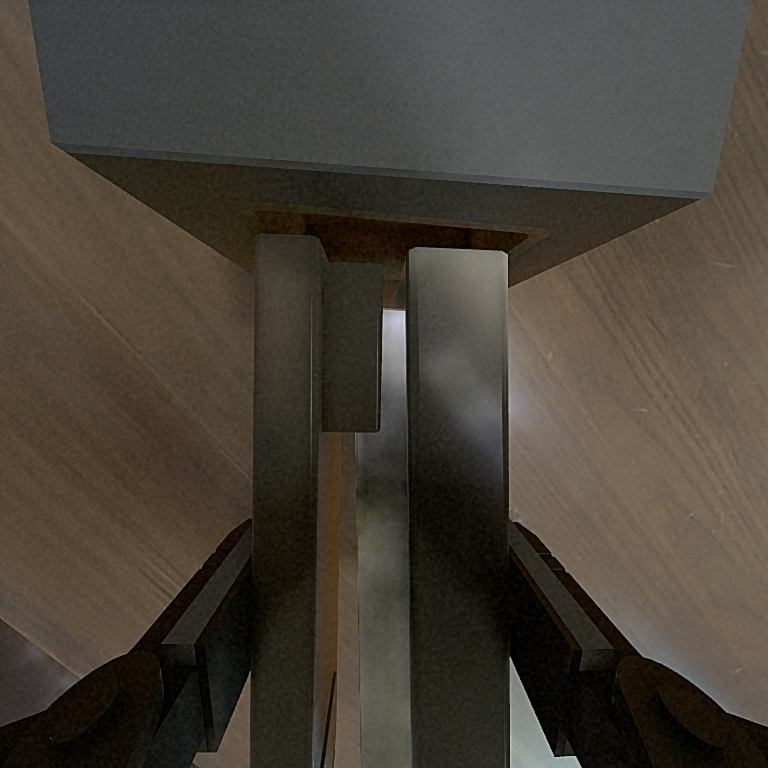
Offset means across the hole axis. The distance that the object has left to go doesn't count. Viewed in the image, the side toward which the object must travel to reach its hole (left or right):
Right

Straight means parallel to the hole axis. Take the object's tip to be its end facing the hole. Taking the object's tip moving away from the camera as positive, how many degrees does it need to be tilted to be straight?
-7°

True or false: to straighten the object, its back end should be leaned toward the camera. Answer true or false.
false
